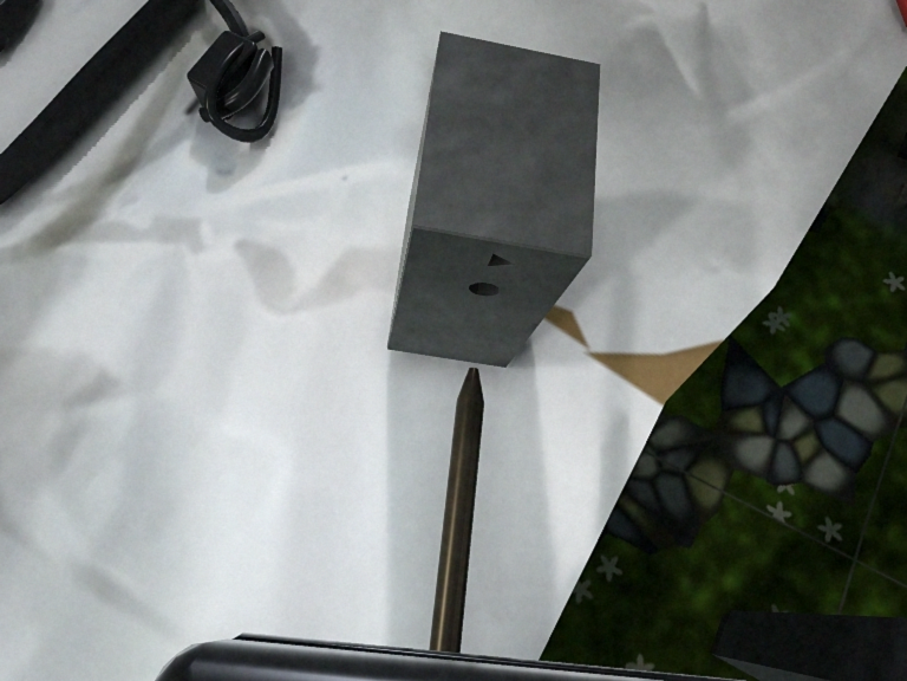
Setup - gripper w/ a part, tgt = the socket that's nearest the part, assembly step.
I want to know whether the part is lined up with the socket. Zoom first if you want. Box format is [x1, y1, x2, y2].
[320, 250, 600, 530]
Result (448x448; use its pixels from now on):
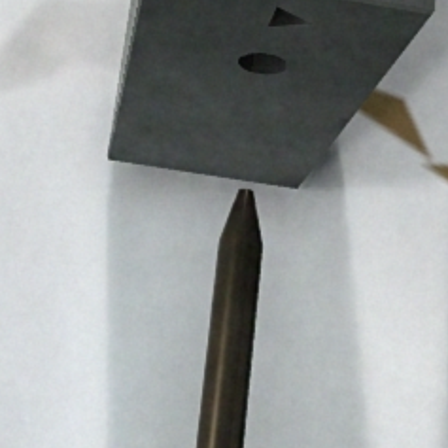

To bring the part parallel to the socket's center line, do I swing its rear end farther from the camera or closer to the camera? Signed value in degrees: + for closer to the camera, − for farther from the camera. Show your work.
If it were straight, the part would be seen about 72° from end-on
It's seen about 75° from end-on
Its rear end leans 75 - 72 = 3° farther from the camera, so its leading end points closer to the camera
Answer: 3

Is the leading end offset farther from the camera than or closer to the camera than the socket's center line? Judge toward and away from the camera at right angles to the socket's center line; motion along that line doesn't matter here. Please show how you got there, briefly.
Leading end at (245, 190), socket at (262, 63)
Gap along the axis ≈ 16.9 mm
Pushed straight in, it lands at (258, 70)
Its miss has a component of 6.8 px farther from the camera
Scale that way ≈ 3.16 px/mm
Offset = 6.8 / 3.16 = 2.2 mm
Answer: farther

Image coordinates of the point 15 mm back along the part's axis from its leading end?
(233, 307)

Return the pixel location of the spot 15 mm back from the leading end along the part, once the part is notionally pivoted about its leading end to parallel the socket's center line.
(233, 306)
